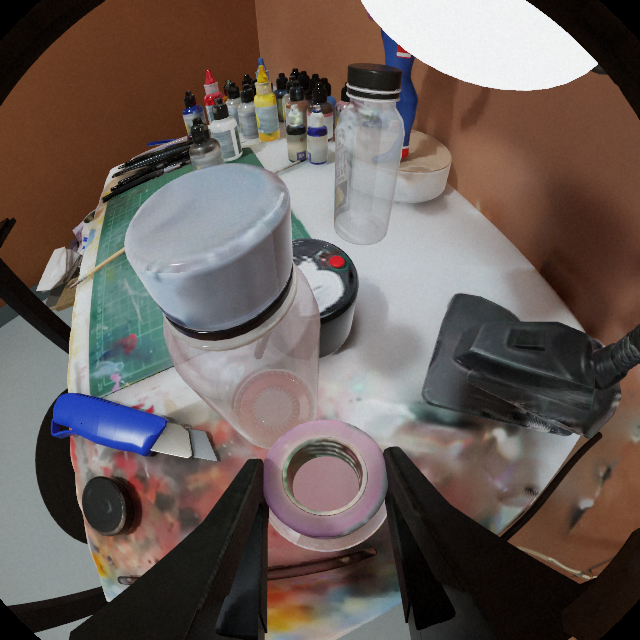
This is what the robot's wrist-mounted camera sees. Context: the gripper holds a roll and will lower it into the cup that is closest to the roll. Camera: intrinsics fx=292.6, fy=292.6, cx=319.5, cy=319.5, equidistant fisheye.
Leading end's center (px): (325, 486)
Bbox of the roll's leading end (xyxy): [270, 437, 381, 539]
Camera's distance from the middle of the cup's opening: 12.4 cm
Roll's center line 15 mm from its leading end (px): (324, 476)
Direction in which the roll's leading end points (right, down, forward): [0.04, 0.71, 0.70]
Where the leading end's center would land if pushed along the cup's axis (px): (325, 485)
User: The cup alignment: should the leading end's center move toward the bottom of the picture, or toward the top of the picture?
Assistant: Down
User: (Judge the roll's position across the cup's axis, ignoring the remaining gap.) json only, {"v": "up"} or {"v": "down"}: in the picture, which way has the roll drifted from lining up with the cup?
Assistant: {"v": "up"}
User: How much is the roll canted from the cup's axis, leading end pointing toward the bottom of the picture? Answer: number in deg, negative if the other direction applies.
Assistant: +14
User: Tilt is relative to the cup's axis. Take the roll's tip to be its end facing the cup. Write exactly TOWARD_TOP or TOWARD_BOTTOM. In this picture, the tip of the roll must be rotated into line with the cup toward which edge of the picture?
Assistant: TOWARD_TOP
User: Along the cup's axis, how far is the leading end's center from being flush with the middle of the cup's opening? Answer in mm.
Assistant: Unclear from nearly end-on: probably 0 to 10 mm. A side view would help.
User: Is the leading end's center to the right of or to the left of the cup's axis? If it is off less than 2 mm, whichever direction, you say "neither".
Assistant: neither
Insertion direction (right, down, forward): [0.02, 0.52, 0.85]
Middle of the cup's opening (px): (326, 488)
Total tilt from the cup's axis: 14 degrees
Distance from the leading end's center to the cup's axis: 1.3 mm
